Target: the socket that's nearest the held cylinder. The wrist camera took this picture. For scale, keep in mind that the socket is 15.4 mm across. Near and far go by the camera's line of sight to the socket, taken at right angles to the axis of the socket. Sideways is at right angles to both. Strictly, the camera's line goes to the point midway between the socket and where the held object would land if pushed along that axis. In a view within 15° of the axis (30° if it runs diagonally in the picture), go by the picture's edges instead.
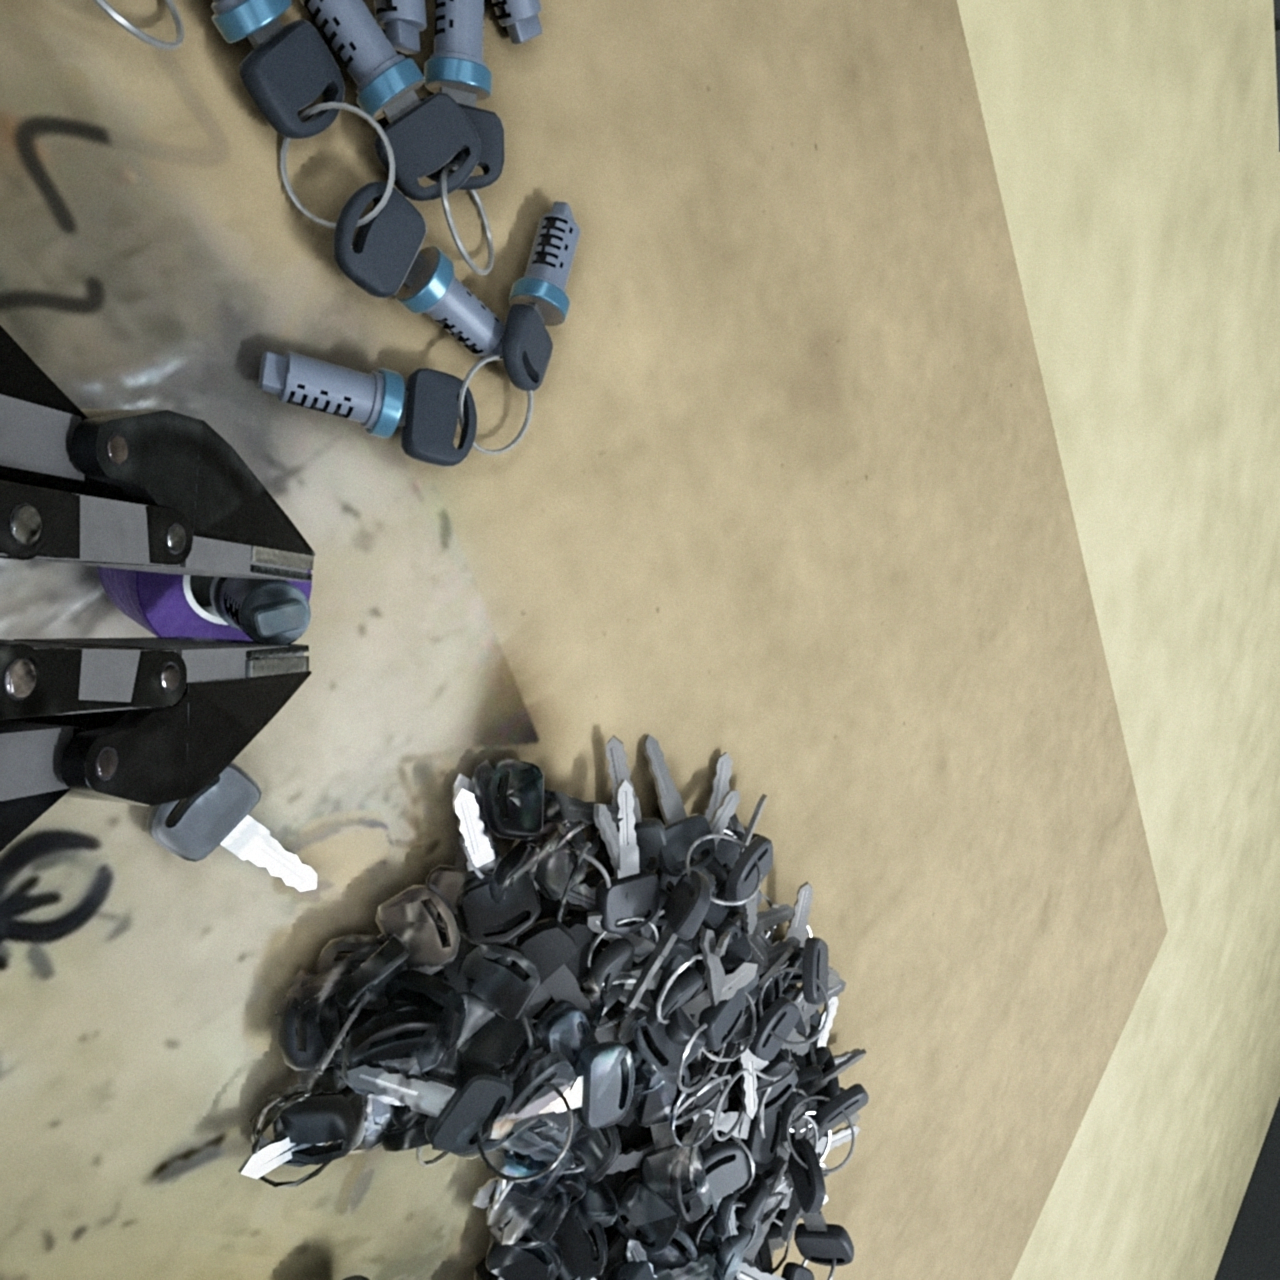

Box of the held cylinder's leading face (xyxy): [209, 558, 284, 627]
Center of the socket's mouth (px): [230, 582]

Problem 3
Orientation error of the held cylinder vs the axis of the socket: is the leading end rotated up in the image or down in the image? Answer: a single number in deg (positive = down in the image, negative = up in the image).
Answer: -4
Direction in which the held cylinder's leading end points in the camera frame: [-0.57, -0.20, 0.80]

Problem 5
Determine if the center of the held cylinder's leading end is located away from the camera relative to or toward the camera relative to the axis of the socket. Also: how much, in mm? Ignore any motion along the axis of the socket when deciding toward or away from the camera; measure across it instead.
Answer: 3.2 mm away

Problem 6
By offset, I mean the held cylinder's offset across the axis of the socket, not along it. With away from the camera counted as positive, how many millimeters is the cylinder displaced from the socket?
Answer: 3.2 mm
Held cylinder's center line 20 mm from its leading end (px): [269, 609]
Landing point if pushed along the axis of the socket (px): [243, 591]
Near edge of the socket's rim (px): [192, 567]
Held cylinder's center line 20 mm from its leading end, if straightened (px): [281, 606]

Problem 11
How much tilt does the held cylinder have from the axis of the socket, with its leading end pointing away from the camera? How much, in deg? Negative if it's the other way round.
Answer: 5
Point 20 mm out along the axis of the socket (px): [261, 594]
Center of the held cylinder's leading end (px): [248, 593]
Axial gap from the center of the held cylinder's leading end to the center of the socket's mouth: 2.9 mm
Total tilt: 6 degrees
